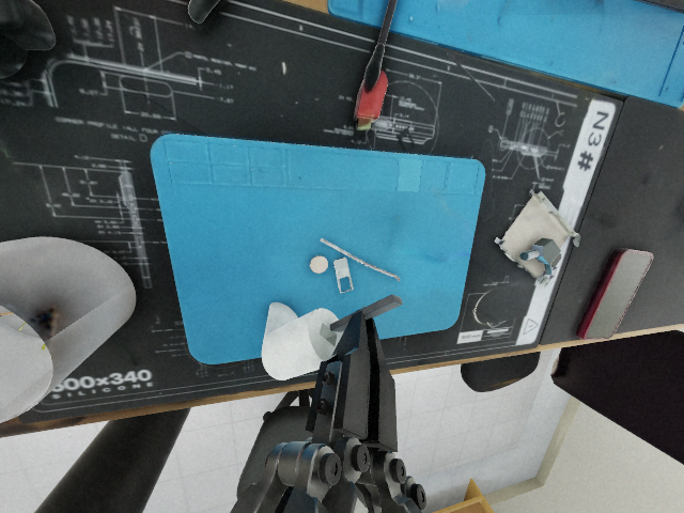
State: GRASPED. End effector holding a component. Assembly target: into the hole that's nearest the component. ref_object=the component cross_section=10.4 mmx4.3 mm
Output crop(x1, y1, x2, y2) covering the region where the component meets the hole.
crop(290, 290, 400, 400)
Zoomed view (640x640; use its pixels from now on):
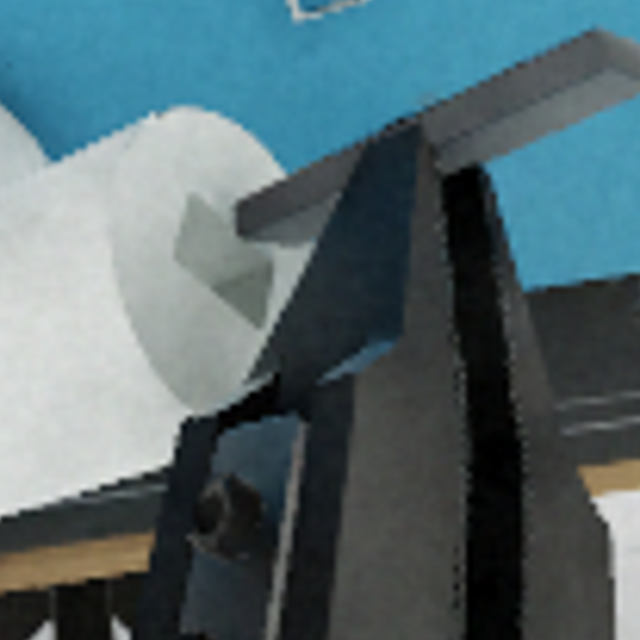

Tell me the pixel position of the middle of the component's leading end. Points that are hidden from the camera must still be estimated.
(262, 226)

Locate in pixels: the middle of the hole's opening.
(226, 260)

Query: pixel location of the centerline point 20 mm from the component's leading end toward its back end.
(394, 164)

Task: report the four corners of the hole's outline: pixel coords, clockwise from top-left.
(190, 188), (276, 263), (263, 333), (171, 257)

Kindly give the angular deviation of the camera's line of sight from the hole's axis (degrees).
51

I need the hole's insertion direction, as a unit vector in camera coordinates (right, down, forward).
[-0.76, 0.47, 0.45]

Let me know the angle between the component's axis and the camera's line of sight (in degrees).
50

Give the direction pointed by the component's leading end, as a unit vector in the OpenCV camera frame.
[-0.72, 0.50, 0.48]

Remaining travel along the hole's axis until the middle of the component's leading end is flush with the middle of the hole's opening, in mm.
2 mm

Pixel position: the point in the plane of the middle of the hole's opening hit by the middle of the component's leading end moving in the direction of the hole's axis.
(247, 232)

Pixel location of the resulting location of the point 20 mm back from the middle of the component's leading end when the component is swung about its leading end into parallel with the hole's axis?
(401, 168)

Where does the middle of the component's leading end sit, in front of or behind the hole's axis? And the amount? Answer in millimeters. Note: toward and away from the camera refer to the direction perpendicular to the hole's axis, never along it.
5 mm behind

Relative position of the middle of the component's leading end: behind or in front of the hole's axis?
behind

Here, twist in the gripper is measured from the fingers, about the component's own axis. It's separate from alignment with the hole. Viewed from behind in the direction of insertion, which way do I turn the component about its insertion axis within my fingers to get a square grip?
Clockwise

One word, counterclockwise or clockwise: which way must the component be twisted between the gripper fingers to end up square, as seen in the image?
clockwise

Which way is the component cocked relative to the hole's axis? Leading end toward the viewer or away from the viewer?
away

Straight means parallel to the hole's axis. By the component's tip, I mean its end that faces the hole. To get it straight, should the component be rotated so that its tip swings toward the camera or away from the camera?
Toward the camera

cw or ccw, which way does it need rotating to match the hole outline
cw

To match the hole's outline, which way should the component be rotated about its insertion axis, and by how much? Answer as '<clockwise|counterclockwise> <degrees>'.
clockwise 26

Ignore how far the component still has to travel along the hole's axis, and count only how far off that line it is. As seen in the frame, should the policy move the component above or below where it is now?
Below

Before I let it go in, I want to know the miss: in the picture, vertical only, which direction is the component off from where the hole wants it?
Up

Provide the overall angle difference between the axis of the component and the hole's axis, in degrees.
3
